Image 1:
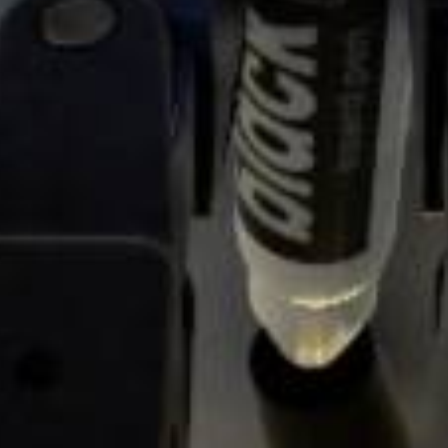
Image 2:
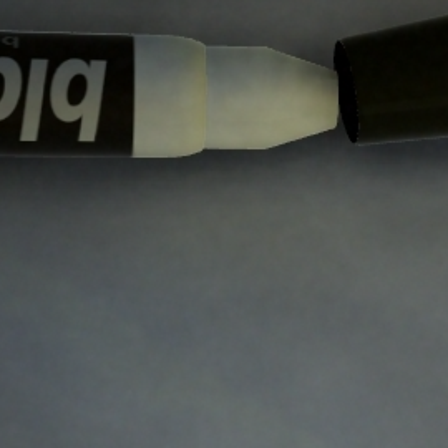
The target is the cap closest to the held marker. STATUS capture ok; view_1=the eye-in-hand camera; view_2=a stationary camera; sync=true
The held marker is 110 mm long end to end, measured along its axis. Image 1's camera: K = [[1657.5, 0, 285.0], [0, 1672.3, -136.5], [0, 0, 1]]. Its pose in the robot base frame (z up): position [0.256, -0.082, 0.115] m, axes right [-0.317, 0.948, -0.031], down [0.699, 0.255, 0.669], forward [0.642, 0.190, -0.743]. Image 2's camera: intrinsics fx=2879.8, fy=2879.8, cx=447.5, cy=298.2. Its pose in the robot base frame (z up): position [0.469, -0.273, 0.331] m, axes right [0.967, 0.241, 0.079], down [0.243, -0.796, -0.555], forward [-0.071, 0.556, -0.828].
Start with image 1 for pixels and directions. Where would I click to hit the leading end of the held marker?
[311, 335]

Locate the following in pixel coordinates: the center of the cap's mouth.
[311, 354]

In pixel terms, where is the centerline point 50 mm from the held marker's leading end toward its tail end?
[321, 61]

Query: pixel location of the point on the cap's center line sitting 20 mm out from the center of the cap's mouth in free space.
[281, 253]

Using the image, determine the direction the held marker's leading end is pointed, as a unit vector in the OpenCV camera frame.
[-0.01, 0.72, 0.70]

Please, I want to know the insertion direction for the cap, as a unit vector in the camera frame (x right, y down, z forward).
[0.18, 0.74, 0.65]

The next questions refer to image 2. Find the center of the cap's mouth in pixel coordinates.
[347, 92]

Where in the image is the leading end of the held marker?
[335, 99]

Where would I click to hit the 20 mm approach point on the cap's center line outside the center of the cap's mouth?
[208, 114]

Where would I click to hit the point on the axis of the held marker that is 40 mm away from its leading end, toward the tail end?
[50, 94]

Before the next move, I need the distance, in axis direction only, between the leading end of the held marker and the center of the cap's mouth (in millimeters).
1.6 mm

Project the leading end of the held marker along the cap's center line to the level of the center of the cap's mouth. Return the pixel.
[346, 97]

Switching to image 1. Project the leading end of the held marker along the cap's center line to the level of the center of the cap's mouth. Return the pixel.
[313, 342]

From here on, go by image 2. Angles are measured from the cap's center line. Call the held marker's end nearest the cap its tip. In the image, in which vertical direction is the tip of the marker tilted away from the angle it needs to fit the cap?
Down

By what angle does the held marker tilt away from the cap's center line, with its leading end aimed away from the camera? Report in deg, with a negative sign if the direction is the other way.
-5

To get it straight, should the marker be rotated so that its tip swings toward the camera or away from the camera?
Away from the camera

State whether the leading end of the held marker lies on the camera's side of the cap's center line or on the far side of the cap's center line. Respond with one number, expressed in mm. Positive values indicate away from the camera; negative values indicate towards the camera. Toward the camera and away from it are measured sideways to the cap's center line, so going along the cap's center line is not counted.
1.3

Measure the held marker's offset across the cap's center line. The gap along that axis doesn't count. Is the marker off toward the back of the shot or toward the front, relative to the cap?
Toward the back

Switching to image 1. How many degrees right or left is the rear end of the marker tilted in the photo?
10° right.

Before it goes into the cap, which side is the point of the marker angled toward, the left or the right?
It's angled toward the left.
